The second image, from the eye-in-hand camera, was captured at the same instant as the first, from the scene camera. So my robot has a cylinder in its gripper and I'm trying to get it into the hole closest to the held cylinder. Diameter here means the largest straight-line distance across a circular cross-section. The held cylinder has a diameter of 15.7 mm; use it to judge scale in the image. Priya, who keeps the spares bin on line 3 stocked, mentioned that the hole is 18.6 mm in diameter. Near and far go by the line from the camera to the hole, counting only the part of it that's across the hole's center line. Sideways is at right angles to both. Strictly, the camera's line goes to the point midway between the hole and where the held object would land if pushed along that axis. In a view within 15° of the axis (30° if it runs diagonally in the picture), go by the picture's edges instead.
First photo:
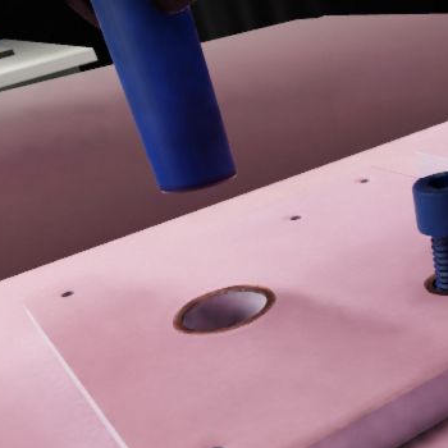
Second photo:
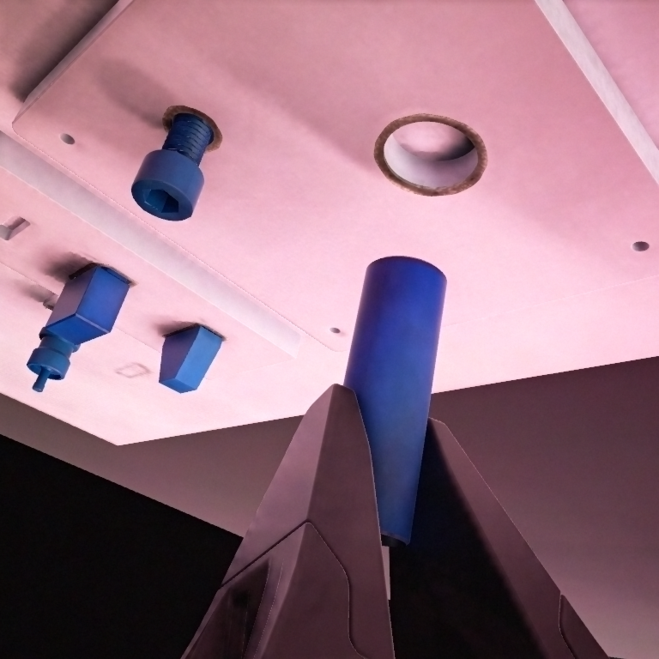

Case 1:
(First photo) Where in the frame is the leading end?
x=199, y=183
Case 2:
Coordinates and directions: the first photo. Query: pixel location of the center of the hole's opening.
x=224, y=308
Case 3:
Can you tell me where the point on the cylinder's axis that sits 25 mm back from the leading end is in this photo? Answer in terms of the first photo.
x=149, y=29
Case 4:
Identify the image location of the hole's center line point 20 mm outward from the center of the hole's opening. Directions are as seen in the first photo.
x=189, y=212
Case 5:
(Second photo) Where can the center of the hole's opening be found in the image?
x=429, y=157
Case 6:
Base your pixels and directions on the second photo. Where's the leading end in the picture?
x=406, y=275
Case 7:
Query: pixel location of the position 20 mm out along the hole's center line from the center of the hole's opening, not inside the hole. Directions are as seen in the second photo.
x=414, y=238
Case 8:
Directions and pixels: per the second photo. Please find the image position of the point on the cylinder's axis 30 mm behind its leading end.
x=380, y=424
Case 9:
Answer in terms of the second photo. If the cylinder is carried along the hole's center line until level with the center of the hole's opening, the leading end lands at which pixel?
x=423, y=185
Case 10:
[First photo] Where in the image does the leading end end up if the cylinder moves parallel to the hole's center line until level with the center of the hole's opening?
x=237, y=291
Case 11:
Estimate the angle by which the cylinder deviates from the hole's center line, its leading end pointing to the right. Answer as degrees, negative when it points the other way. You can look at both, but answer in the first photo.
-1
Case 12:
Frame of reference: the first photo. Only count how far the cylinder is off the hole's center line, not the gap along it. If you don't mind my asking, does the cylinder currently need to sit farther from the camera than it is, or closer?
closer
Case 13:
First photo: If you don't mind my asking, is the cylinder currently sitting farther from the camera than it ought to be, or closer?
farther
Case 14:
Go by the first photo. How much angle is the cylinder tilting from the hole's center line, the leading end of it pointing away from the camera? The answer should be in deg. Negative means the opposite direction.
-4
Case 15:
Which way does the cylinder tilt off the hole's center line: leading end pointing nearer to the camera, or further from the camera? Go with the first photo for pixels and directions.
Nearer
